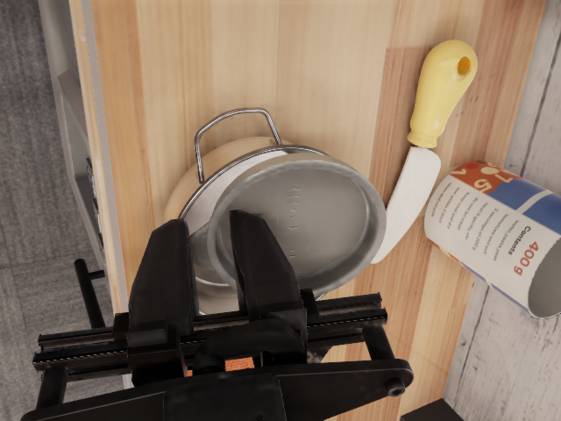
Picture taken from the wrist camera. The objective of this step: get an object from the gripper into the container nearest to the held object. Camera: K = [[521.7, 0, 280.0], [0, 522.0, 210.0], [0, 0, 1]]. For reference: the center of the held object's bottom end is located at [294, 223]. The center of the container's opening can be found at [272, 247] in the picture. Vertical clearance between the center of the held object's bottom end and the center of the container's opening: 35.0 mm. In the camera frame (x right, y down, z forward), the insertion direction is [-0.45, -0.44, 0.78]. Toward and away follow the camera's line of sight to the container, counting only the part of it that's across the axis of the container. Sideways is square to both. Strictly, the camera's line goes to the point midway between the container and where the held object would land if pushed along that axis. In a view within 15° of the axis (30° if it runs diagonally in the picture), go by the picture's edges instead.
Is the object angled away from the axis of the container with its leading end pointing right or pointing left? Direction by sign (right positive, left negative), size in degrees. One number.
19.5
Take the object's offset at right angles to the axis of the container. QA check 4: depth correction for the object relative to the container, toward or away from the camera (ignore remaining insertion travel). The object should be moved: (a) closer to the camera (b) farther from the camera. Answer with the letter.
b
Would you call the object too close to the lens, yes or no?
Yes
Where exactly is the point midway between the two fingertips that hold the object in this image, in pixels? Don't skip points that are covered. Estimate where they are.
[210, 236]
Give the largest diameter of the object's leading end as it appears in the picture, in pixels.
168 px
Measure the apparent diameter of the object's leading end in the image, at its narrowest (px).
127 px
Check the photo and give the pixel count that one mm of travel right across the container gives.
2.2
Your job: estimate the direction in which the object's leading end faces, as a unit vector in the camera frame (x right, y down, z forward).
[-0.15, -0.61, 0.78]
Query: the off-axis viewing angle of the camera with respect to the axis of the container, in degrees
41.3°
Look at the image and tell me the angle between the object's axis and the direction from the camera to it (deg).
40.6°
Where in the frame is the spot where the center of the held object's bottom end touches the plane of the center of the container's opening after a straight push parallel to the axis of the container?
[254, 185]
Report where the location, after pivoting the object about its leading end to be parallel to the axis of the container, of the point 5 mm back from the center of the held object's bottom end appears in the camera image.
[300, 230]
